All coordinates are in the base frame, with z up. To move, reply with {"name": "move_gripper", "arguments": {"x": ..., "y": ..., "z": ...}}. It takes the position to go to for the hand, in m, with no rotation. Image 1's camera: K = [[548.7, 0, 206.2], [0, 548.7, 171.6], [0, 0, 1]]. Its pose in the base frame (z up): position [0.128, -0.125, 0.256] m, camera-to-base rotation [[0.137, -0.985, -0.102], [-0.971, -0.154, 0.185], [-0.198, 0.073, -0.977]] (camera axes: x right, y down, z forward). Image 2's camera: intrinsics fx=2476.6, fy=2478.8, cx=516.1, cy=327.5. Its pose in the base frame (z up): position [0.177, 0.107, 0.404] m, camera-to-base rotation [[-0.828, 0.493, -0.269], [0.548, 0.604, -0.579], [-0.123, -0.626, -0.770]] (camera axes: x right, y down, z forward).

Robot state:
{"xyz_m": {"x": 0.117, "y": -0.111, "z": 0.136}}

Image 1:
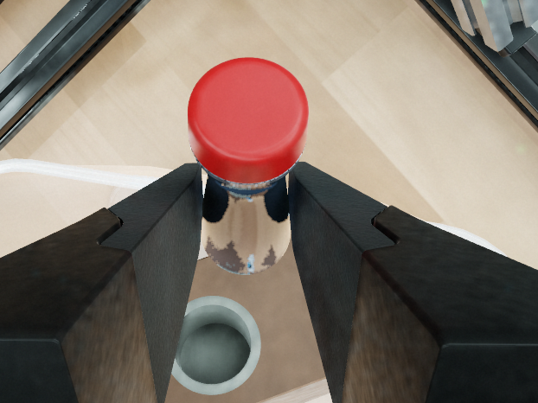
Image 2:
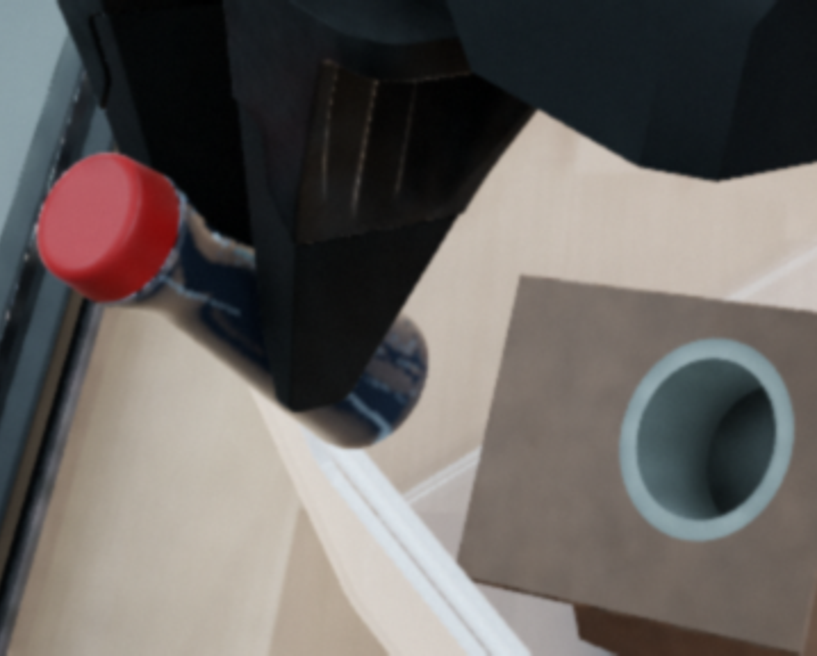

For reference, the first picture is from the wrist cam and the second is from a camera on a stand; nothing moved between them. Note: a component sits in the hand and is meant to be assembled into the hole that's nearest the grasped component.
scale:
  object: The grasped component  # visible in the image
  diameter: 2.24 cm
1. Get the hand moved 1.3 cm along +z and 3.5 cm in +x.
{"name": "move_gripper", "arguments": {"x": 0.152, "y": -0.111, "z": 0.149}}
